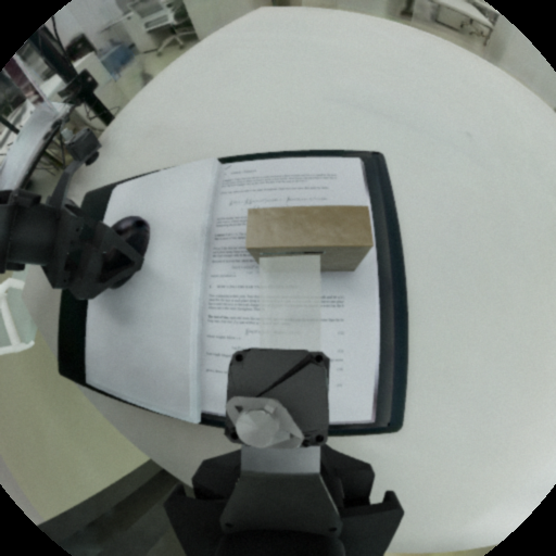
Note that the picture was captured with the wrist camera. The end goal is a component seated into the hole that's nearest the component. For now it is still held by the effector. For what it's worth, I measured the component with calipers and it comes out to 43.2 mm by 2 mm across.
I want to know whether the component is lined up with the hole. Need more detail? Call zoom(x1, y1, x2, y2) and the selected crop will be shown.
zoom(200, 190, 380, 370)
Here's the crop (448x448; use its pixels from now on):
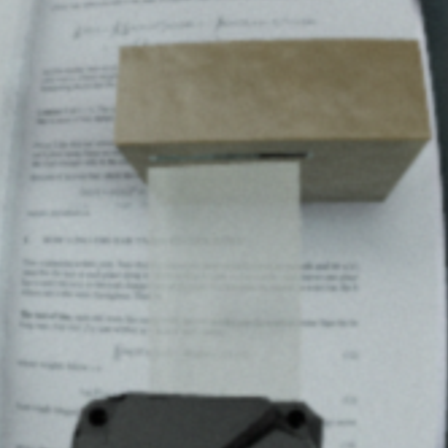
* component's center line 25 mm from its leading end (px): [223, 254]
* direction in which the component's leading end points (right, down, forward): [-0.01, -1.00, 0.07]
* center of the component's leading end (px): [221, 165]

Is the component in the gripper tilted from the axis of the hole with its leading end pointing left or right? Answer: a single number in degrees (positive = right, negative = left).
-1

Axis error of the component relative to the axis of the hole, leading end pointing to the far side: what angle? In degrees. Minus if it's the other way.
-8

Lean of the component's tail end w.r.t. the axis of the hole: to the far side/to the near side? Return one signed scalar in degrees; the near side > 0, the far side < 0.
-8
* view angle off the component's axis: 81 deg

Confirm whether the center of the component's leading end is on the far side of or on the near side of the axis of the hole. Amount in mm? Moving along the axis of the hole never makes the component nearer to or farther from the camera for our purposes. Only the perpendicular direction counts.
Hard to tell from this view: somewhere between 9.0 mm to the near side and 2.0 mm to the far side. A closer look or another angle would help.

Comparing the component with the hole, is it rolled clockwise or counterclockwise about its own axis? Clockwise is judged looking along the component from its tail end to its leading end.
counterclockwise

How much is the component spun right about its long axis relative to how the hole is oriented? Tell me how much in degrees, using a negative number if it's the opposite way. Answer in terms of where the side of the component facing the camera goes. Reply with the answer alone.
-6
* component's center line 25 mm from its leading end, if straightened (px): [221, 252]
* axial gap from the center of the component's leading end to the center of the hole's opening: 4.2 mm
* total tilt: 8 deg
